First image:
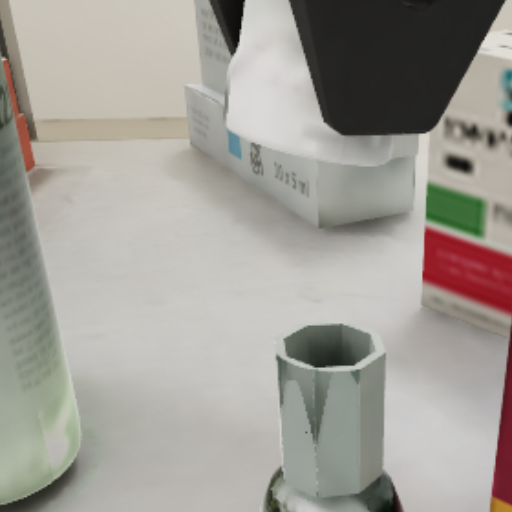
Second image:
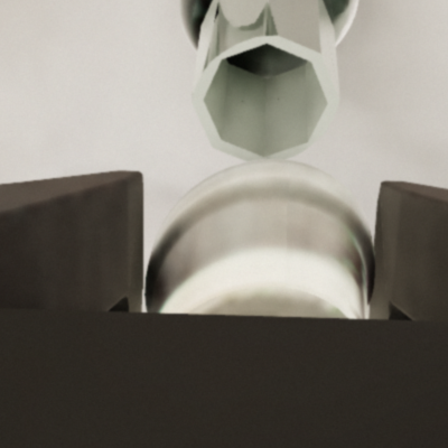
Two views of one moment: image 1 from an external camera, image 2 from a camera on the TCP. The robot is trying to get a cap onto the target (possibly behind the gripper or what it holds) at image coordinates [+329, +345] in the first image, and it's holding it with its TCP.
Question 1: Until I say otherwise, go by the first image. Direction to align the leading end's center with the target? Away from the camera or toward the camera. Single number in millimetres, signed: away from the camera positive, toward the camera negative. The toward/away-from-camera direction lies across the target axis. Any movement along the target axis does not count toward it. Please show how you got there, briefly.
The first image: leading end at (307, 143), target at (329, 345)
The second image: leading end at (261, 257), target at (266, 101)
Let g be the gap along the axis, d the offset away from the first image's camera, and s the offset to the right in the first image
s ≈ -2.4 mm
In the first image it looks 26.5 mm out along the axis: 0.88 g + 0.48 d = 26.5
In the second image it looks -0.1 mm across the axis (right is positive): -0.88 d + 0.47 s = -0.1
Solving: g = 30.8 mm, d = -1.2 mm
=> 1.2
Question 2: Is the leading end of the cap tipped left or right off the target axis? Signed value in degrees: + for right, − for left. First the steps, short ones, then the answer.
Leading end at (307, 143)
10 mm back along its center line: (318, 62)
If it were straight, that would be at (305, 62)
The difference has a component of 13.2 px right
At about 8.06 px/mm, that's 13.2 / 8.06 = 1.6 mm
Its back end leans asin(1.6 / 10) = 9° that way, so its leading end points left
=> -9
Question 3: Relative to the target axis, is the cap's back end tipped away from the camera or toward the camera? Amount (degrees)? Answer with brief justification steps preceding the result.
Leading end at (307, 143)
10 mm back along its center line: (318, 62)
If it were straight, that would be at (305, 62)
The difference has a component of 1.5 px away from the camera
At about 1.7 px/mm, that's 1.5 / 1.7 = 0.9 mm
Its back end leans asin(0.9 / 10) = 5° that way, so its leading end points toward the camera
=> away, 5°
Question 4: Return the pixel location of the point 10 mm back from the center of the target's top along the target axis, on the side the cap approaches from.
(328, 285)
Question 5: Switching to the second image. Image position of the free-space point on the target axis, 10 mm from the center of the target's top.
(265, 139)
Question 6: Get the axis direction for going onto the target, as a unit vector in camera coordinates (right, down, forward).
[-0.01, -0.49, 0.87]
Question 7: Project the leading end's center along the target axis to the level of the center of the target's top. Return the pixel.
(264, 122)
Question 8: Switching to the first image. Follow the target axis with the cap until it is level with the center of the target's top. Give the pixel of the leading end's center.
(314, 348)
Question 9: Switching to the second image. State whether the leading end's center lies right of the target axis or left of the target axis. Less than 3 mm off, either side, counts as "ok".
ok
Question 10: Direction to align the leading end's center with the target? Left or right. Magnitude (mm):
right, 0.1 mm
